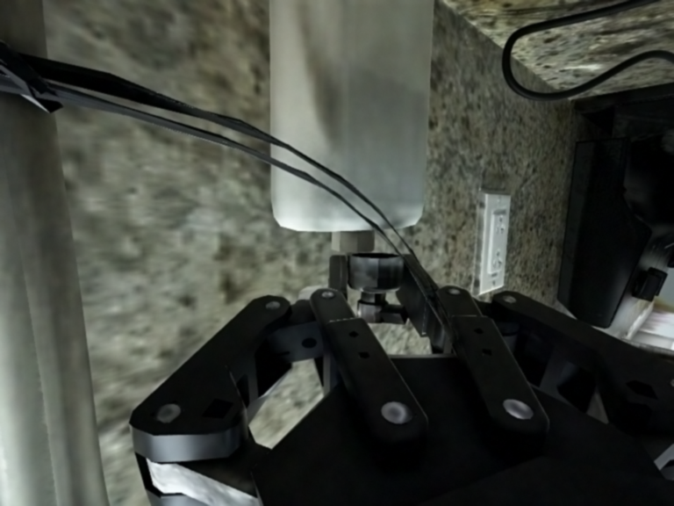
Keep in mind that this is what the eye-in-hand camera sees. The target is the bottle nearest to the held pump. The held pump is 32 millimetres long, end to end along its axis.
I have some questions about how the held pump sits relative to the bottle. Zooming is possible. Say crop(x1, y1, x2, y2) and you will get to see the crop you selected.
crop(290, 200, 430, 340)
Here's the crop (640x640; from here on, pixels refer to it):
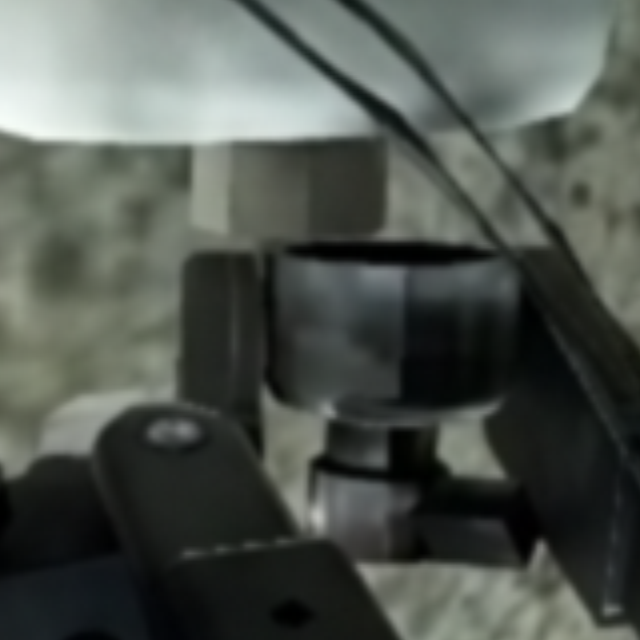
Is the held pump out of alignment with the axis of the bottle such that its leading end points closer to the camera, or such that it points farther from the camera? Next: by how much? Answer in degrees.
0°
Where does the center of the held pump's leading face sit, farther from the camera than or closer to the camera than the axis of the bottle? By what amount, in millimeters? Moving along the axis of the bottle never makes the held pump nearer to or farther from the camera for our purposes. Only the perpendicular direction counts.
Unclear from this view: probably between 9.0 mm closer and 4.0 mm farther. I'd look again from closer, or from another side.
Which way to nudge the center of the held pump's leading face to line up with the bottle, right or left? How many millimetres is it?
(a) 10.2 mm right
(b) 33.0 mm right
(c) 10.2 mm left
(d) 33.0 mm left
c
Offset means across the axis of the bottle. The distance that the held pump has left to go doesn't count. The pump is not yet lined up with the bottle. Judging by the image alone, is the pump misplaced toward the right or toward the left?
Toward the right
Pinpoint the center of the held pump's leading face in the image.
(391, 246)
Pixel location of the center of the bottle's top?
(289, 226)
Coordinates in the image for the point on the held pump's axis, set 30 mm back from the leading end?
(375, 541)
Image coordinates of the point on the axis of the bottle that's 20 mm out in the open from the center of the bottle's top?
(283, 420)
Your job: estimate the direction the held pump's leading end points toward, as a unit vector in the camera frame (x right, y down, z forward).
[0.04, -0.99, -0.13]
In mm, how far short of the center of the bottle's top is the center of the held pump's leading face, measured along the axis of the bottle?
1.3 mm
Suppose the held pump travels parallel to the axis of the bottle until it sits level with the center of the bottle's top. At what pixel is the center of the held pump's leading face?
(391, 233)
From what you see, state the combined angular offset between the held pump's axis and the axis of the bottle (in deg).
1°
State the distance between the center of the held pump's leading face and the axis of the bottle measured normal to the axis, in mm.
10.6 mm
